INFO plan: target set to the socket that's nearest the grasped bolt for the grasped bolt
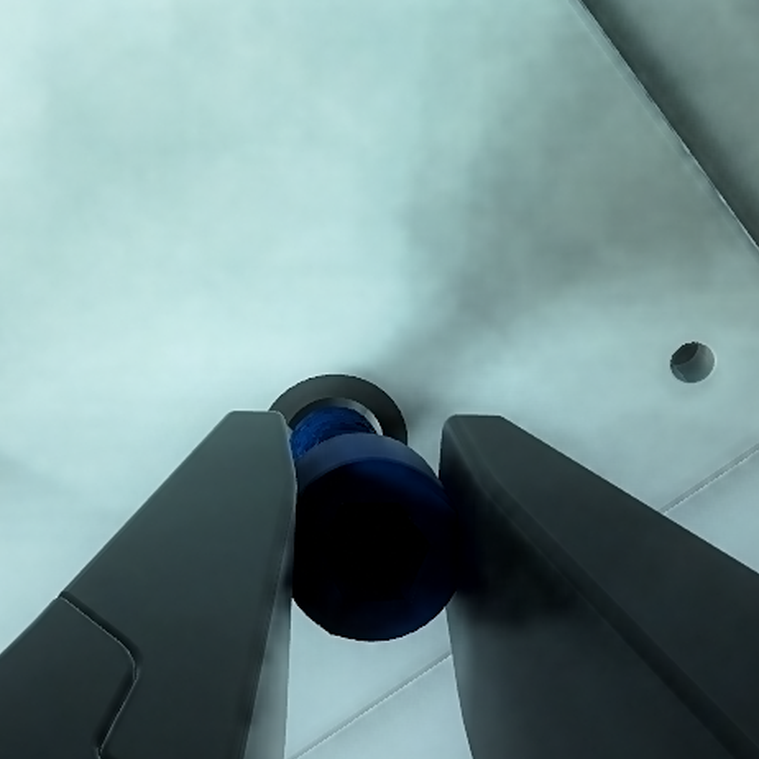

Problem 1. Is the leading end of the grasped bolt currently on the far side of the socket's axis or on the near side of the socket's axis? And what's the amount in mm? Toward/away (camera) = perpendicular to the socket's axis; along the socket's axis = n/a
0.2 mm to the near side

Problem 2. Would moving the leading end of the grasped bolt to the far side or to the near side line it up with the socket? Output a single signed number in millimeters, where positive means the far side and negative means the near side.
+0.2

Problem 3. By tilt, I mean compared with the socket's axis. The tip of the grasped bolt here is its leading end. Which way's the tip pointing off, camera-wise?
Away from the camera.

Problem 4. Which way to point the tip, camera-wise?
Toward the camera.

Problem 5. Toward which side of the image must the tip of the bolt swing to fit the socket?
Right

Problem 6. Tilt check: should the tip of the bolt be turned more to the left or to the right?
right
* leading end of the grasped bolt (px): (333, 451)
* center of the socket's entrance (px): (333, 444)
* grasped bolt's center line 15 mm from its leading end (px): (352, 497)
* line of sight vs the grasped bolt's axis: 14 degrees
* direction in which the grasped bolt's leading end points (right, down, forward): [0.00, -0.04, 1.00]
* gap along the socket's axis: 1.7 mm
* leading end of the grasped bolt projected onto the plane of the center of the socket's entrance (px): (331, 442)
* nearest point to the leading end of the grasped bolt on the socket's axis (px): (335, 452)
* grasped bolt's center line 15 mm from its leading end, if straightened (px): (352, 538)
